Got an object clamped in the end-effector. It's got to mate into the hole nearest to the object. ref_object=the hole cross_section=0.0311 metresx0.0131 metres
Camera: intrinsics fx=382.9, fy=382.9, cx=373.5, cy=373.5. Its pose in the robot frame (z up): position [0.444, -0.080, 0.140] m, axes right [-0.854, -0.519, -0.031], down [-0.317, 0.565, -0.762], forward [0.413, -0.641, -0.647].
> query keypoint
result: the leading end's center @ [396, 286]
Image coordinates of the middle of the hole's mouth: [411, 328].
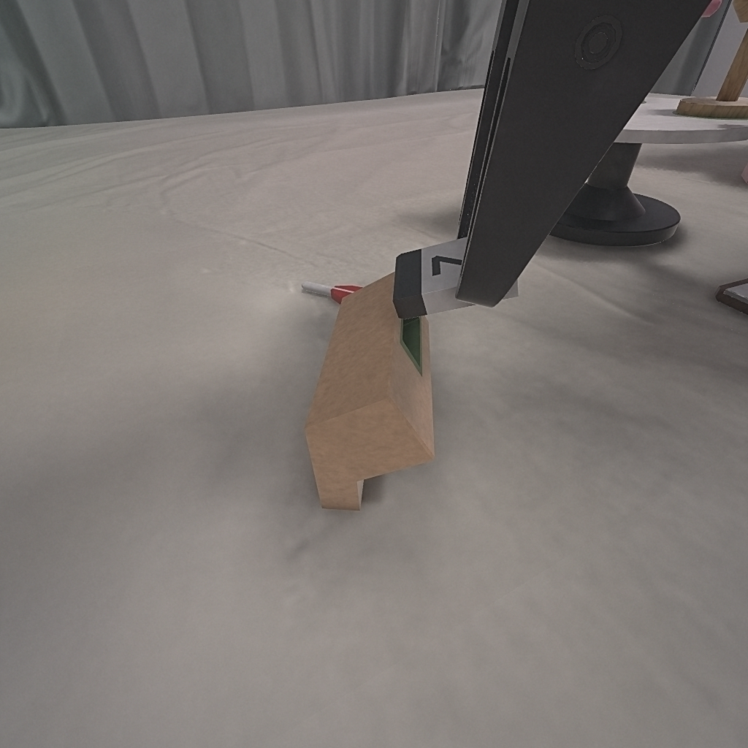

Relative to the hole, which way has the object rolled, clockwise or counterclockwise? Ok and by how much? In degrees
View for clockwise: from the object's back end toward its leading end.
Counterclockwise, 6°
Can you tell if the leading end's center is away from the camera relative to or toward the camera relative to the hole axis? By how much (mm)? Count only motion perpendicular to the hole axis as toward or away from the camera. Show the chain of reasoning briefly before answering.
Leading end at [396, 286], hole at [411, 328]
Gap along the axis ≈ 4.6 mm
Pushed straight in, it lands at [384, 292]
Its miss has a component of 10.7 px toward the camera
Scale that way ≈ 0.79 px/mm
Offset = 10.7 / 0.79 = 13.5 mm
Answer: Toward, 13.5 mm
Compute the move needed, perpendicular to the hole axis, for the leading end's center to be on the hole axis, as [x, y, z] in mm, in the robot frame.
[-6.2, -8.8, -17.2]
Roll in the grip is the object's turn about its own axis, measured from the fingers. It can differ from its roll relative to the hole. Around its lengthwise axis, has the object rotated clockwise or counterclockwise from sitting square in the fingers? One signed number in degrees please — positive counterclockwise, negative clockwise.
6
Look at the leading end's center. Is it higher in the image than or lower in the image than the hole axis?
Higher
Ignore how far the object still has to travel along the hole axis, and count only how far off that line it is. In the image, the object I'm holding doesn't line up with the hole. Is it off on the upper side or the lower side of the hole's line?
upper
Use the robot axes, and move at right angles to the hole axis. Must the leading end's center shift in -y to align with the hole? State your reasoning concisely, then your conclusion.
Move down in the image ≈ 15.1 mm, along [-0.59, 0.22, -0.78]
Move away from the camera ≈ 13.6 mm, along [0.20, -0.89, -0.40]
y: 15.1 × 0.22 + 13.6 × -0.89 = -8.8 mm
Answer: Yes
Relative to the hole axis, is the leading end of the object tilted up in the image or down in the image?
Up
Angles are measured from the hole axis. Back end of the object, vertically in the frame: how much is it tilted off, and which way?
13°, down
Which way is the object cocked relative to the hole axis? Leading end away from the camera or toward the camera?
Toward
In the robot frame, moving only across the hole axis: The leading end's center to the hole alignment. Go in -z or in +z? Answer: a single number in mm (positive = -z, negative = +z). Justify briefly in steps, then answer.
Move down in the image ≈ 15.1 mm, along [-0.59, 0.22, -0.78]
Move away from the camera ≈ 13.6 mm, along [0.20, -0.89, -0.40]
z: 15.1 × -0.78 + 13.6 × -0.4 = -17.2 mm
Answer: 17.2
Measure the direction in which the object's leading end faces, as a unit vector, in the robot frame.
[0.88, 0.40, -0.27]
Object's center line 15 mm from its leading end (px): [443, 275]
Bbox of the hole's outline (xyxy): [402, 293, 420, 367]
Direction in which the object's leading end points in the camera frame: [-0.95, 0.16, 0.28]
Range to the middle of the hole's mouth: 14.1 cm
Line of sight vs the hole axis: 75°
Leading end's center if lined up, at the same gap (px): [423, 323]
